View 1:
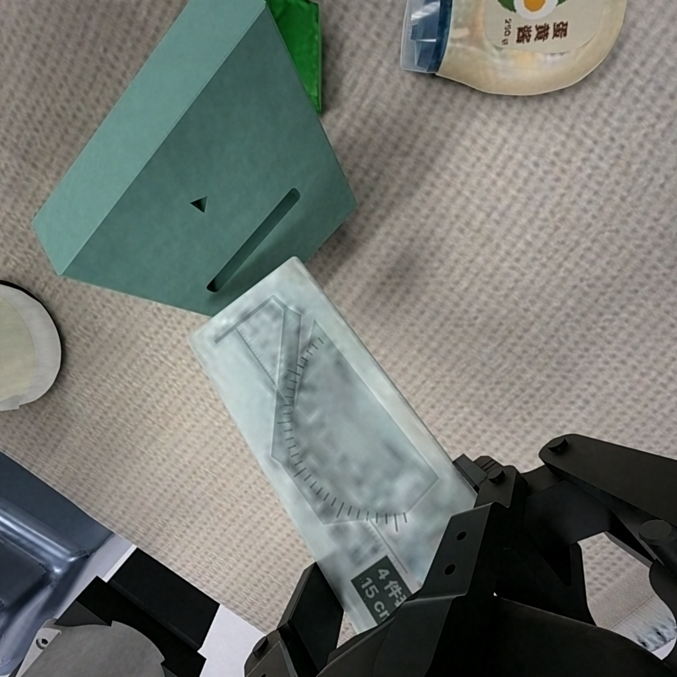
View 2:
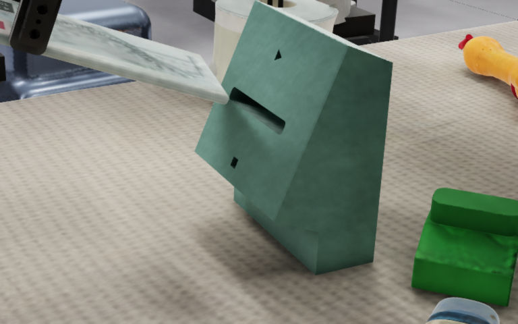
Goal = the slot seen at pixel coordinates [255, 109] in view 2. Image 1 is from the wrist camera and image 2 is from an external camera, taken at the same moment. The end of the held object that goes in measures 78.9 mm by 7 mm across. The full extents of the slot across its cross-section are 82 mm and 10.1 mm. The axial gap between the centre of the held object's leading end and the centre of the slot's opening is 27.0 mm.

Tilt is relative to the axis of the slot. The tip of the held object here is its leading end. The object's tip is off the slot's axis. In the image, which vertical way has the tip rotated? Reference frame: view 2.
Up
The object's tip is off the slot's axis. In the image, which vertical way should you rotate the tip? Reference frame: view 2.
Down
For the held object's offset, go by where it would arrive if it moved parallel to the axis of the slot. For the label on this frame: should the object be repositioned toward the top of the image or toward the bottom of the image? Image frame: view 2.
Bottom
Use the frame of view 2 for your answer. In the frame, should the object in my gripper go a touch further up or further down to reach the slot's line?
down
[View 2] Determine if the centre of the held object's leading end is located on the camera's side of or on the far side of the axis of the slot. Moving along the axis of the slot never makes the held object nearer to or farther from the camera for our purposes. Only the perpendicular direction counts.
far side
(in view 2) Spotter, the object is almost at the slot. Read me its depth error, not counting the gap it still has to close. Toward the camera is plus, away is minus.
-23.3 mm
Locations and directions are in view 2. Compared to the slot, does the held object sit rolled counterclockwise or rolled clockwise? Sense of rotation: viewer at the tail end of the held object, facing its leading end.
clockwise
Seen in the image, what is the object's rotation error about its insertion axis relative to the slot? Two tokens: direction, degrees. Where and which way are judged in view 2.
clockwise 8
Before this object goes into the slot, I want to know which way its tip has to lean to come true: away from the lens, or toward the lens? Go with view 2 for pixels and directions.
Away from the lens
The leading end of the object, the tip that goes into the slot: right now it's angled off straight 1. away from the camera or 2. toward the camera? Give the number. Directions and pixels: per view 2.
2
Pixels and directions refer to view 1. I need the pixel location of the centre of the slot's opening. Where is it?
[252, 242]
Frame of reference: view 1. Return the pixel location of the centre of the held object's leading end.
[241, 297]
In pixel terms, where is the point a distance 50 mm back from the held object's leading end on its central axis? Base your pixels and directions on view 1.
[287, 368]
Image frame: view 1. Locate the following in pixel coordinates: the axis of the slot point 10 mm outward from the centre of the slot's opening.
[261, 252]
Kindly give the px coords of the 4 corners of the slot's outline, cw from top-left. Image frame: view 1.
[294, 185], [301, 196], [216, 293], [204, 288]
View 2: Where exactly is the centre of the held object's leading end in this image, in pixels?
[213, 79]
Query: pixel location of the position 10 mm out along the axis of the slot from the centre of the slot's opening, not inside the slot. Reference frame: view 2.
[244, 106]
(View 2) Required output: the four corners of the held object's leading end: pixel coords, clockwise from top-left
[201, 54], [230, 97], [227, 105], [198, 62]
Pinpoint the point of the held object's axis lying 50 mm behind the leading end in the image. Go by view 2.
[149, 60]
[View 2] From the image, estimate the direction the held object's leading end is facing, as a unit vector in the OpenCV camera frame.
[0.87, 0.21, 0.45]
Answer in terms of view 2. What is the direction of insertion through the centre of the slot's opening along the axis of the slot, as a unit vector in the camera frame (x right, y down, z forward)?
[0.81, 0.22, 0.55]
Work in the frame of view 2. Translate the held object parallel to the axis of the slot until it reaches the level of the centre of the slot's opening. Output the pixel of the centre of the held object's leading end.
[244, 88]
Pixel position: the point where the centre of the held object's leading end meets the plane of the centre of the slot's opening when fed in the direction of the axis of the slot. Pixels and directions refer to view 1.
[217, 268]
